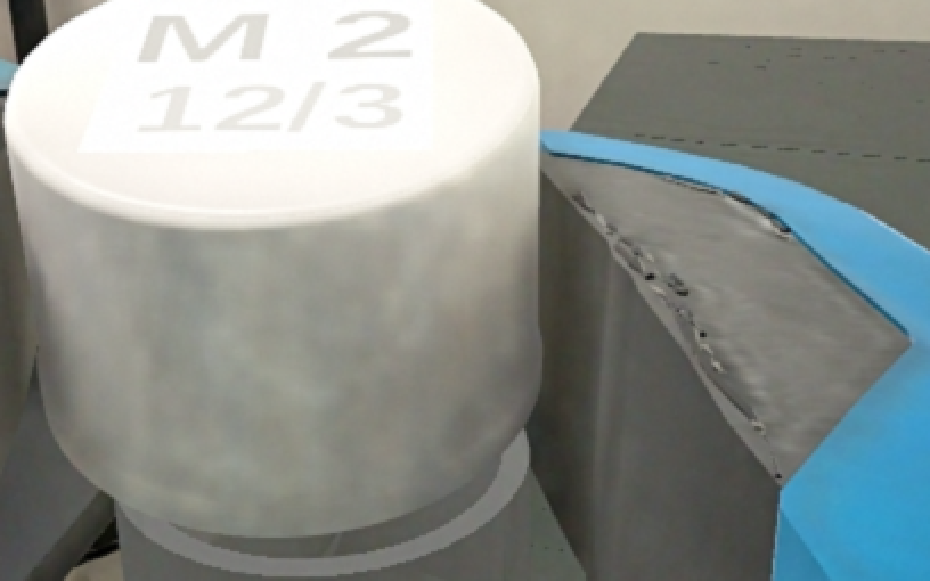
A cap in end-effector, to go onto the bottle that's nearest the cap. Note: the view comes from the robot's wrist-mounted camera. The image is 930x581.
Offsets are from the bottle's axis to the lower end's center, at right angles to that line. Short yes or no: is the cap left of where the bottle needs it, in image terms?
Yes
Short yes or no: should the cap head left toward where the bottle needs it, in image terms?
No
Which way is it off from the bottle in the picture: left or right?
Left
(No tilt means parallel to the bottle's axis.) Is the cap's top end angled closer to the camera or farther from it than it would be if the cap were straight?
It's angled closer to the camera.
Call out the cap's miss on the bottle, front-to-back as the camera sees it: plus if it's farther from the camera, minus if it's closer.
+1.8 mm
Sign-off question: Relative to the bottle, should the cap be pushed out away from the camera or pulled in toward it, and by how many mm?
In toward the camera, 1.8 mm
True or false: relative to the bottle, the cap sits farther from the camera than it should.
True
